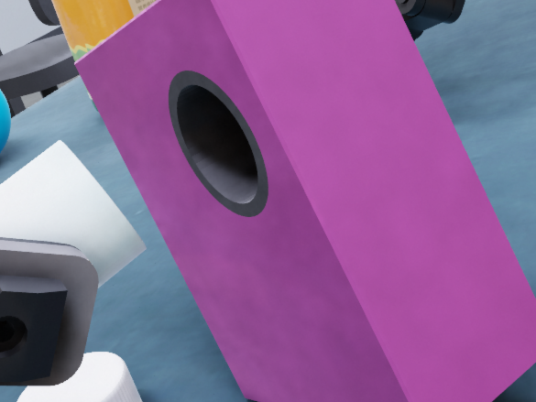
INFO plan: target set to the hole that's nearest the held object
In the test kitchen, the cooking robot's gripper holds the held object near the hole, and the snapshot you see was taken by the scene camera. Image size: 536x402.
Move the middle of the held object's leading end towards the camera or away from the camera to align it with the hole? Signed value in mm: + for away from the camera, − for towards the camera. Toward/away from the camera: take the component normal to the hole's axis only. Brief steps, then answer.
Leading end at (103, 194), hole at (215, 145)
Gap along the axis ≈ 25.4 mm
Pushed straight in, it lands at (214, 134)
Its miss has a component of 4.5 px towards the camera
Scale that way ≈ 2.24 px/mm
Offset = 4.5 / 2.24 = 2.0 mm
Answer: 2.0

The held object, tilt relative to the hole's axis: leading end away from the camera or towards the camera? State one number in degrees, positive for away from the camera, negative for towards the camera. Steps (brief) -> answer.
If it were straight, the held object would be seen about 72° from end-on
It's seen about 87° from end-on
Its tail end leans 87 - 72 = 15° away from the camera, so its leading end points towards the camera
Answer: -15

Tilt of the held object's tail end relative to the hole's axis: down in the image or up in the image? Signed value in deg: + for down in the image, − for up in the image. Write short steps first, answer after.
Leading end at (103, 194)
10 mm back along its center line: (58, 229)
If it were straight, that would be at (54, 220)
The difference has a component of 9.6 px down in the image
At about 5.67 px/mm, that's 9.6 / 5.67 = 1.7 mm
Its tail end leans asin(1.7 / 10) = 10° that way, so its leading end points up in the image
Answer: 10
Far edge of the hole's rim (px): (192, 157)
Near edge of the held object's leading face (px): (108, 195)
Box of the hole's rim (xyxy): [177, 84, 258, 203]
